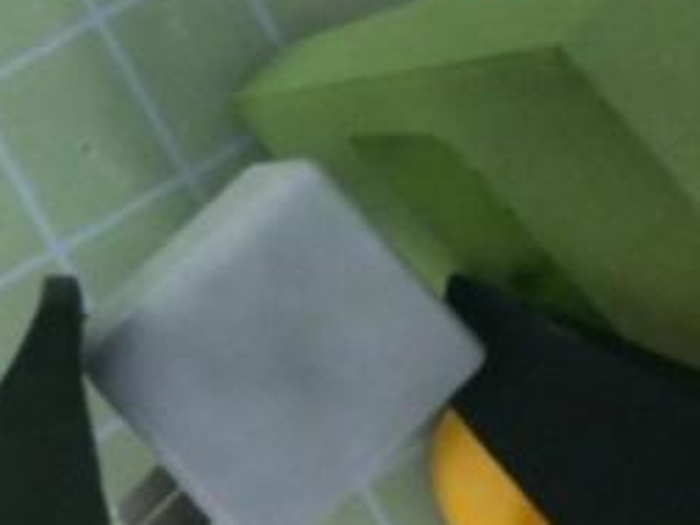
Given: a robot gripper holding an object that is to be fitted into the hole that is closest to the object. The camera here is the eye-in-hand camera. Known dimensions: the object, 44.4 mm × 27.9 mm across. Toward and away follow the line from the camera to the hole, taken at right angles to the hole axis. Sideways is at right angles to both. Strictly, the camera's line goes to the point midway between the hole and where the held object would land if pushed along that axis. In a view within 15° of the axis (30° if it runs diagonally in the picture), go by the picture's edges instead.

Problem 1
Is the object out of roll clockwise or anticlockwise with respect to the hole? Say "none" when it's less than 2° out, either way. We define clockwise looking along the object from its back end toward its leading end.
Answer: Anticlockwise

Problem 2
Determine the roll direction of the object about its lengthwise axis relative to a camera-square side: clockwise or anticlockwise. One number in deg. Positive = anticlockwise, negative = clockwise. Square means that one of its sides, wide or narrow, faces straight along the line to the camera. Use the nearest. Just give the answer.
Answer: -22

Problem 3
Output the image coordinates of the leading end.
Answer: [364, 244]

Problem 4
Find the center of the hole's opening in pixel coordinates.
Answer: [472, 230]

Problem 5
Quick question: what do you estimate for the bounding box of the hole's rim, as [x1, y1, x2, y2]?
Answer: [343, 133, 636, 351]

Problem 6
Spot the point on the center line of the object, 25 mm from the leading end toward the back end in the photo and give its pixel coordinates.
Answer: [265, 337]

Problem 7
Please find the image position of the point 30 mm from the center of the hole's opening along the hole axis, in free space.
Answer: [350, 347]

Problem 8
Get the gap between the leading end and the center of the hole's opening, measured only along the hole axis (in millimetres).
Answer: 14.4 mm

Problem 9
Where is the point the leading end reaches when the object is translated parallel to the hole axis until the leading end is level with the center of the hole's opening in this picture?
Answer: [420, 190]

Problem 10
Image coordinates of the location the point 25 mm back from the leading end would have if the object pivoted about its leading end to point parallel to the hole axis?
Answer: [265, 338]

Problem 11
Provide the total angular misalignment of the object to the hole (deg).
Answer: 2°
